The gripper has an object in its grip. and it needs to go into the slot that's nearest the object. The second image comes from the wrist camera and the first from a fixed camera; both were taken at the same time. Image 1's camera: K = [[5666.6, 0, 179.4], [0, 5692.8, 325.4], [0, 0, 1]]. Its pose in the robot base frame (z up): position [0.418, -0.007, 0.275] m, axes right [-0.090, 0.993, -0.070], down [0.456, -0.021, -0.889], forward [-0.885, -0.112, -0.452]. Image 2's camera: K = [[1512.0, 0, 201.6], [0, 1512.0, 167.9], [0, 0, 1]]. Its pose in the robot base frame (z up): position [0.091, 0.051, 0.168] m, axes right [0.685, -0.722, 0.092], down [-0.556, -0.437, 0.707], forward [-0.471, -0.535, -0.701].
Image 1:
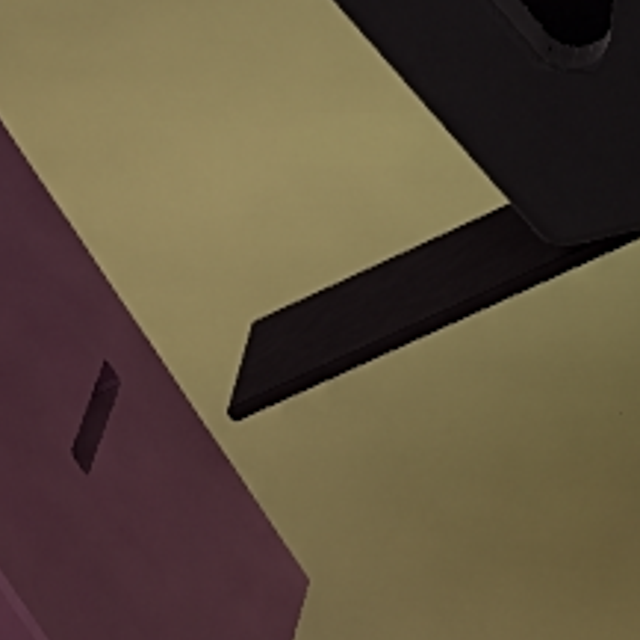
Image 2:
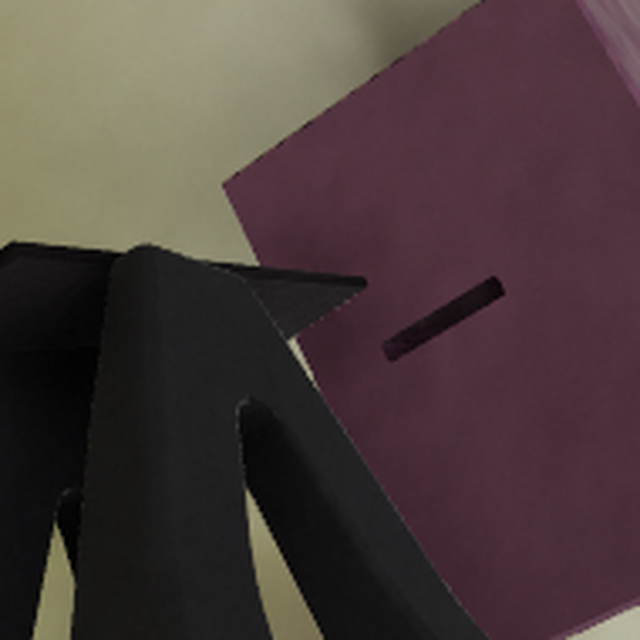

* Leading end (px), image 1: [241, 372]
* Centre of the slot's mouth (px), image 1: [96, 416]
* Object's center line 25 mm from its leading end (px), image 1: [508, 250]
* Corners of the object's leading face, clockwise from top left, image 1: [249, 320], [258, 334], [232, 425], [223, 412]
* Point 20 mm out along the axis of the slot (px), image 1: [307, 312]
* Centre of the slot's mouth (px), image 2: [441, 319]
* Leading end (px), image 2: [316, 316]
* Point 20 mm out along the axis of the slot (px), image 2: [357, 319]
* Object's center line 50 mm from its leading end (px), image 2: [17, 300]
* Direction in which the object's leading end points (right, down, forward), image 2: [0.55, 0.11, 0.83]
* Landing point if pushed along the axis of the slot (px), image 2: [352, 316]
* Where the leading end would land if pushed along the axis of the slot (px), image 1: [153, 415]

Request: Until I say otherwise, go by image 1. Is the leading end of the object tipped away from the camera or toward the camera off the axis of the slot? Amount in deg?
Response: 0°

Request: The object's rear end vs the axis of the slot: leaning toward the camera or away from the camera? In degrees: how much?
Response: 0°

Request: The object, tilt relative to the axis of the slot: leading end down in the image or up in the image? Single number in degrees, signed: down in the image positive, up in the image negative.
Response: -1

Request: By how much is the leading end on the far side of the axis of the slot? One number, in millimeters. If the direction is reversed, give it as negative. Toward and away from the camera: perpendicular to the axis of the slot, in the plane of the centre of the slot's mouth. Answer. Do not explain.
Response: 10.9

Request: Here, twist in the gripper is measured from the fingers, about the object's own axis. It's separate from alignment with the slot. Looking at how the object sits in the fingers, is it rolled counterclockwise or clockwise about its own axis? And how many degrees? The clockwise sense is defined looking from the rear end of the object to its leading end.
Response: Counterclockwise, 6°

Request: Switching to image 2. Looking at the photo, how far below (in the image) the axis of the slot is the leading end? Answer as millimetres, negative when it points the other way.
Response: -0.4
